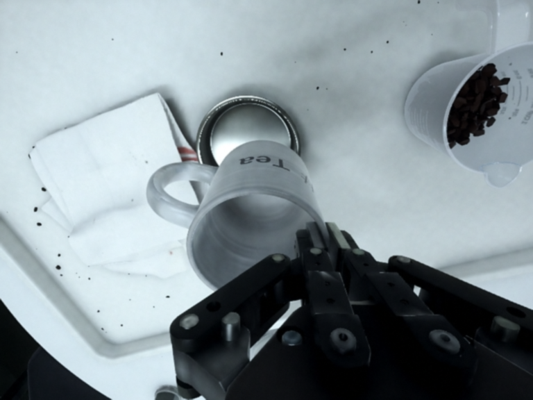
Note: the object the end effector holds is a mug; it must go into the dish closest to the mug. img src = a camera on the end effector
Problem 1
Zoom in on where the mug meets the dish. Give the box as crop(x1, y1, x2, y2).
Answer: crop(140, 20, 410, 290)
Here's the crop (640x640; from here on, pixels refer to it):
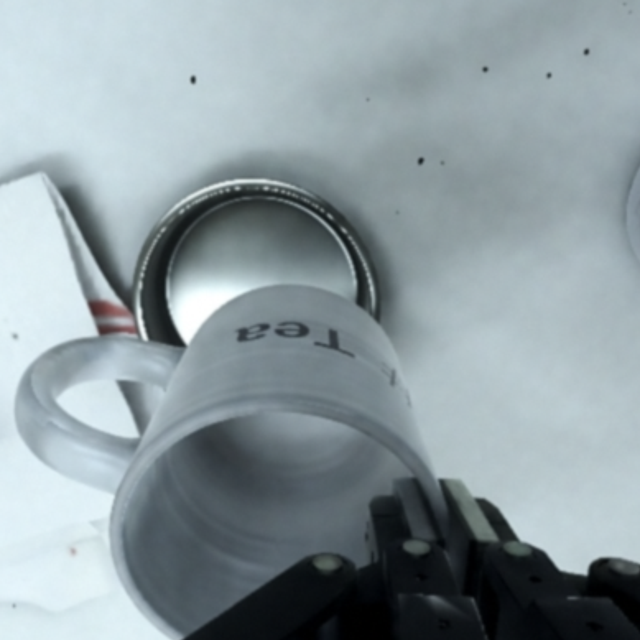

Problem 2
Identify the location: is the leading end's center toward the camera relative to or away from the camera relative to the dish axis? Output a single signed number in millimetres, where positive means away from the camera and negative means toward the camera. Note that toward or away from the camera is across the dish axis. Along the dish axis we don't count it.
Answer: 19.2

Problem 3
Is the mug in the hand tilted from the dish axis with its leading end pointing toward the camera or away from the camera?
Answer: toward

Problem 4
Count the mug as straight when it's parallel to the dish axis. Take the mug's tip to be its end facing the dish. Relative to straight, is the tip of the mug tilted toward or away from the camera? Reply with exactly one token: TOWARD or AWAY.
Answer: TOWARD

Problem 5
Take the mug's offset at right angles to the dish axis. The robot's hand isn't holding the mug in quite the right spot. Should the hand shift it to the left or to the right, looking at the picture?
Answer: It should shift it to the left.

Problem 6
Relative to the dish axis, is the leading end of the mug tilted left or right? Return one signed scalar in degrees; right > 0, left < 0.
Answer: -2

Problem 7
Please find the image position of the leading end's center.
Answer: (290, 391)

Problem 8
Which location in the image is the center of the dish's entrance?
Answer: (255, 311)

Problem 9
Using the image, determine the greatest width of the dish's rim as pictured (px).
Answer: 231 px

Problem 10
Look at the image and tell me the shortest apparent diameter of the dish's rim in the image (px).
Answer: 222 px

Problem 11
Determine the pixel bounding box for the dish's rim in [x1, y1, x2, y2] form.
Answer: [142, 189, 367, 416]

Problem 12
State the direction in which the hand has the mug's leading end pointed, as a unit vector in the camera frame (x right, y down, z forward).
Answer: [0.02, -0.46, 0.89]

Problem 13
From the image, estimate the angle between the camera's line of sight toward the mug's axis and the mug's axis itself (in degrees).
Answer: 24°

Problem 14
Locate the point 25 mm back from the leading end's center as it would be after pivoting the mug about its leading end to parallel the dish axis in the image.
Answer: (287, 418)

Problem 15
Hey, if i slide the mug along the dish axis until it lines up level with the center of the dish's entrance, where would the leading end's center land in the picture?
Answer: (293, 368)
